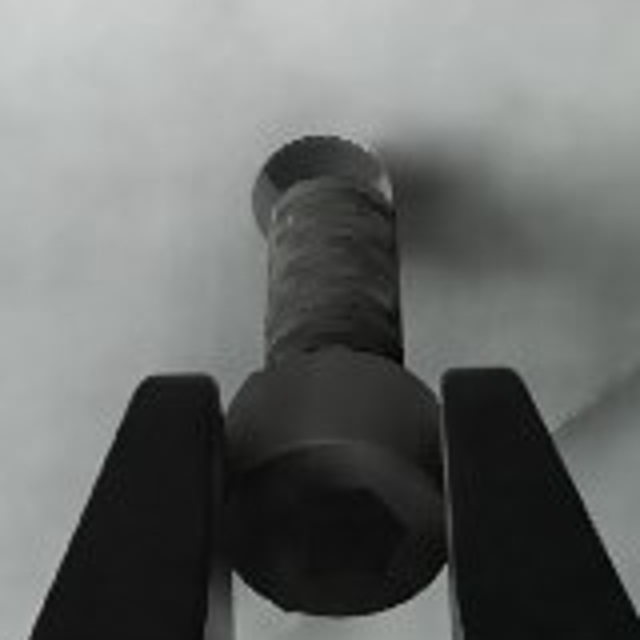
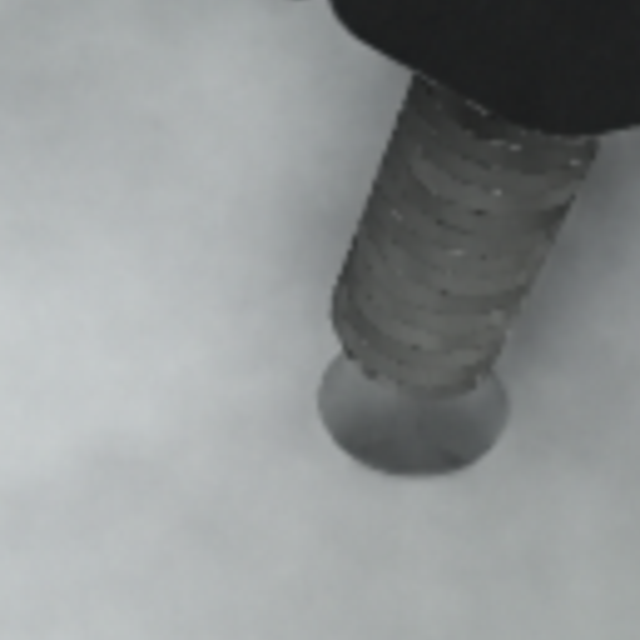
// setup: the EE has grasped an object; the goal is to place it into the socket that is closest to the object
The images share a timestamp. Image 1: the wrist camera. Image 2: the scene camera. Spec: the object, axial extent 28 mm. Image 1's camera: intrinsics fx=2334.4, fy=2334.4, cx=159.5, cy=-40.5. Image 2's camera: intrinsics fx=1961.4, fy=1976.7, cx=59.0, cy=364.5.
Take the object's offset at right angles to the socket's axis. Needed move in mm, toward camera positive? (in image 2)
1 mm
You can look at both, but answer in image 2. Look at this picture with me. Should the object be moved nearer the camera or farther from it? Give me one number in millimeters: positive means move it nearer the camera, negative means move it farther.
+1 mm
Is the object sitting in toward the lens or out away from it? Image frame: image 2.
out
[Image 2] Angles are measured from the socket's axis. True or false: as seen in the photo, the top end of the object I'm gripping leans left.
False
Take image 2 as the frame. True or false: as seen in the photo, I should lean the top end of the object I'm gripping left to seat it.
True
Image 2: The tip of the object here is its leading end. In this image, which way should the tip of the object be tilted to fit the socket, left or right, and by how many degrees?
Right, 12 degrees
